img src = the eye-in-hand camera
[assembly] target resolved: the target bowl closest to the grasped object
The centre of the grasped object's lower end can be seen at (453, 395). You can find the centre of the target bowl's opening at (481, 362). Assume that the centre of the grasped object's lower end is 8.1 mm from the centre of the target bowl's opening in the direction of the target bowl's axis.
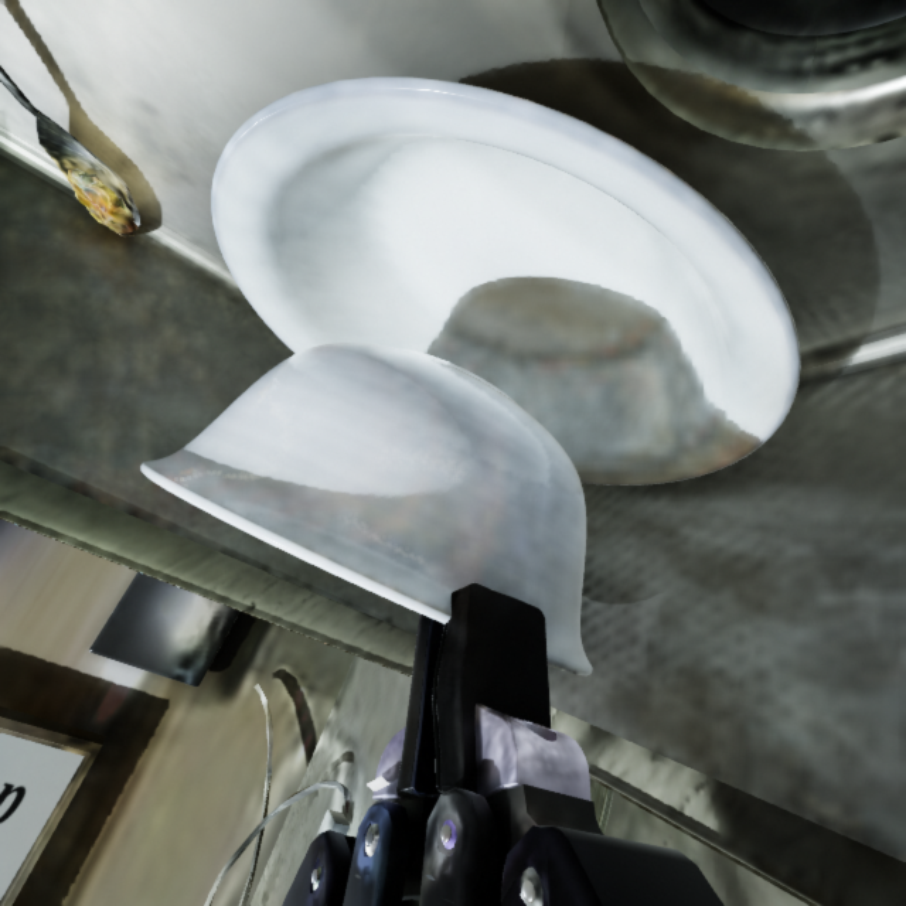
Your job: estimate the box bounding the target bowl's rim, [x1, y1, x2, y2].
[232, 112, 777, 480]
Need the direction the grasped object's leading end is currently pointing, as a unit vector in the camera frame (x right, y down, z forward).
[0.41, -0.89, 0.21]
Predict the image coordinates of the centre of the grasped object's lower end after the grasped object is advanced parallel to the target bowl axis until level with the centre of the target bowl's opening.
(462, 376)
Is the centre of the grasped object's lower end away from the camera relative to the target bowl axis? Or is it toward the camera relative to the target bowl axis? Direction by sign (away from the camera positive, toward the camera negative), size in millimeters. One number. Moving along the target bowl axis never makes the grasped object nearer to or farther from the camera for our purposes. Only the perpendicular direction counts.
15.3
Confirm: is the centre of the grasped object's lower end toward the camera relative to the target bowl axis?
No
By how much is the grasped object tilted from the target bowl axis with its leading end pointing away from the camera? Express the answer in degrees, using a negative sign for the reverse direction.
-6
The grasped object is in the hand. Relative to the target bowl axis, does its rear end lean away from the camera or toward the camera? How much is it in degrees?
6 degrees away
